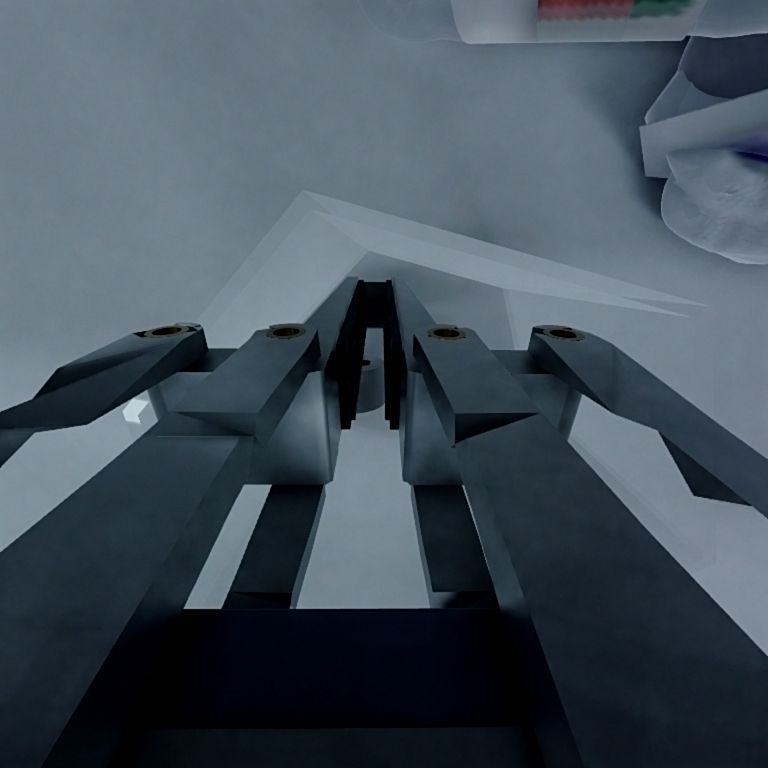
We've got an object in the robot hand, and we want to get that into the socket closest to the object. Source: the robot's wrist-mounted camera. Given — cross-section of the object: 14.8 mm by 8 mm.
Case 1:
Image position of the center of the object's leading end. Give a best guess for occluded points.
x=375, y=328
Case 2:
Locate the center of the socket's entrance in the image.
x=351, y=362
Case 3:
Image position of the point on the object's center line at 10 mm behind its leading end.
x=375, y=304
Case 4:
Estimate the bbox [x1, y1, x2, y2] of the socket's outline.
[331, 360, 370, 365]
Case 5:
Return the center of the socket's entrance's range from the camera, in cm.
13.7 cm
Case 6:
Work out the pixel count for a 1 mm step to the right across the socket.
2.4
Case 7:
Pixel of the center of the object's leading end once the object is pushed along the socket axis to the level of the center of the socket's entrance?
x=375, y=357
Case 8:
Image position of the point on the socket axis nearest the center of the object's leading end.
x=350, y=332
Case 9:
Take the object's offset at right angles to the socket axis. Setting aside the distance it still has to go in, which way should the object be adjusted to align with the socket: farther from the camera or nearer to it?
Nearer
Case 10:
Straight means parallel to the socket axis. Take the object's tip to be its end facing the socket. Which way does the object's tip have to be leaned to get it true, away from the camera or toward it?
Away
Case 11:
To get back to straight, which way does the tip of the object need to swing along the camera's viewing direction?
Away from the camera
